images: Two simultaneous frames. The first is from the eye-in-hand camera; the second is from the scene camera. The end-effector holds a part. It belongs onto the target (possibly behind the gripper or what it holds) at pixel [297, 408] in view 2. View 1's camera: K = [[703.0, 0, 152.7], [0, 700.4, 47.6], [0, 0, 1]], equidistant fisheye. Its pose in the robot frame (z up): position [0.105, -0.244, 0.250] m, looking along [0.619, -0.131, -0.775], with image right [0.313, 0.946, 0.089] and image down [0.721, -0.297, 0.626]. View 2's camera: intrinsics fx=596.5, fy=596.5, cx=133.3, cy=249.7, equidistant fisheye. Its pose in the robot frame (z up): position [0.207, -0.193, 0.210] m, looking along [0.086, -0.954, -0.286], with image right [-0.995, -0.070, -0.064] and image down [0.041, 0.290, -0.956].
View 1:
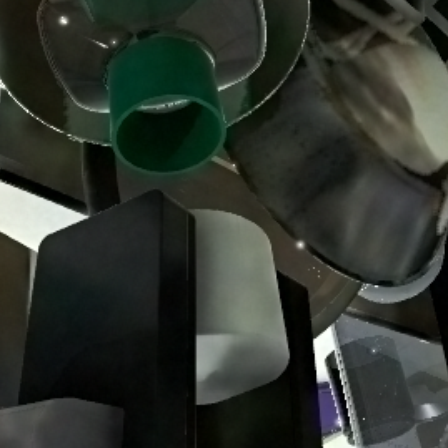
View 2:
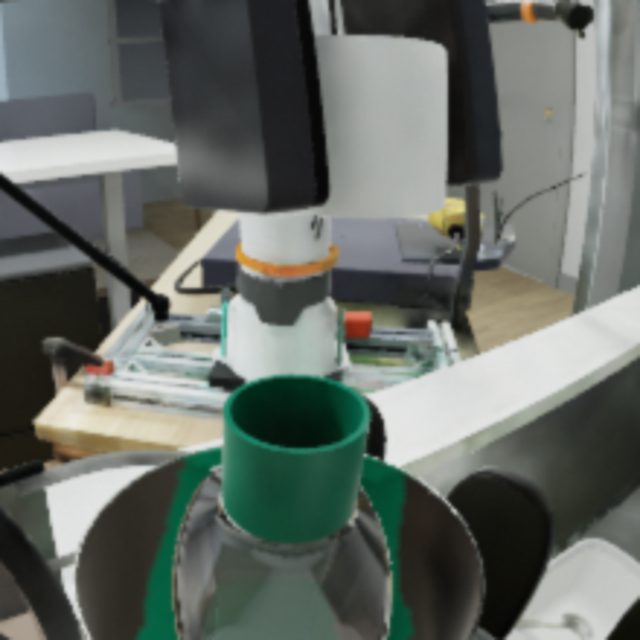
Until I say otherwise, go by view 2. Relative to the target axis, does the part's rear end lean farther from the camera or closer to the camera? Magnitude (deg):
Farther, 3 degrees
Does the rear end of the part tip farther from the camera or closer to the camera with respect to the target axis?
Farther
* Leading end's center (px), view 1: (188, 258)
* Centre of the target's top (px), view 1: (169, 137)
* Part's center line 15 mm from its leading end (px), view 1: (197, 352)
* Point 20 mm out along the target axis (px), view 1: (182, 230)
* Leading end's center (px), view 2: (347, 199)
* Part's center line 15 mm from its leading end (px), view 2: (347, 70)
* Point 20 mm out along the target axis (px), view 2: (303, 269)
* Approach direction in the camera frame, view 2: [0.06, 0.96, 0.29]
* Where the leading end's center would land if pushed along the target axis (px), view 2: (334, 411)
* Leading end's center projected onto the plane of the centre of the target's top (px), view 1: (167, 117)
